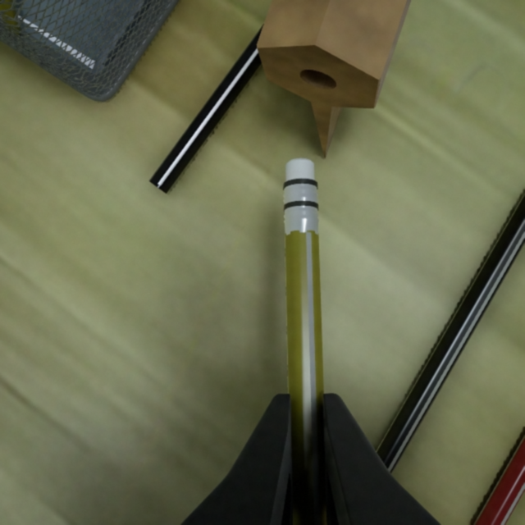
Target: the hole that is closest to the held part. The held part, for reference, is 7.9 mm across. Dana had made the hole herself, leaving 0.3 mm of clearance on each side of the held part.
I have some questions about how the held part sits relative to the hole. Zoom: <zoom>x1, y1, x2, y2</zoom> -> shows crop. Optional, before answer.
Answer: <zoom>160, 0, 450, 290</zoom>
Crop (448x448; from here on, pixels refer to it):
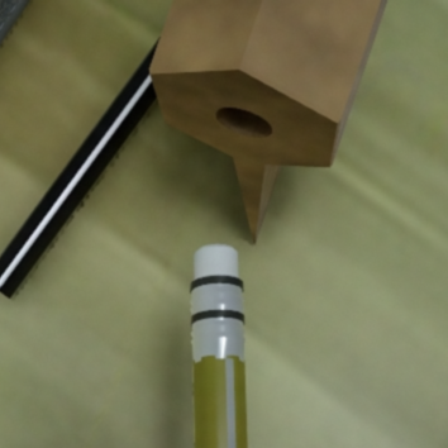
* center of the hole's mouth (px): x=243, y=123
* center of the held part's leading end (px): x=215, y=250
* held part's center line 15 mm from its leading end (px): x=218, y=347
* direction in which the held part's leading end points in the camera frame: [-0.01, -0.98, 0.18]
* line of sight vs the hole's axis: 68°
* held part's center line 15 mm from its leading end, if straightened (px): x=183, y=345
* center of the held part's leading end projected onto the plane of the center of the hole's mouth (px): x=253, y=139
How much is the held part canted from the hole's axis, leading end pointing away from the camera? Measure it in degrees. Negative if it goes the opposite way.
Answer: 9
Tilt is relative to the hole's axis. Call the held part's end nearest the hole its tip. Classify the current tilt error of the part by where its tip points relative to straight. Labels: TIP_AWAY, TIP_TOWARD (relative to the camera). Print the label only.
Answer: TIP_AWAY
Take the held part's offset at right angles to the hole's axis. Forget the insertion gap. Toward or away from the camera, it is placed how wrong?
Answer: Too far away from the camera
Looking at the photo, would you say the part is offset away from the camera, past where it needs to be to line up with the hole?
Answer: Yes
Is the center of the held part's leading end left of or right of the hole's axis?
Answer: right
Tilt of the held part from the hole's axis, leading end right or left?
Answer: left
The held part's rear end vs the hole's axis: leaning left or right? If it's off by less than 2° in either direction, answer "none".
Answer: right
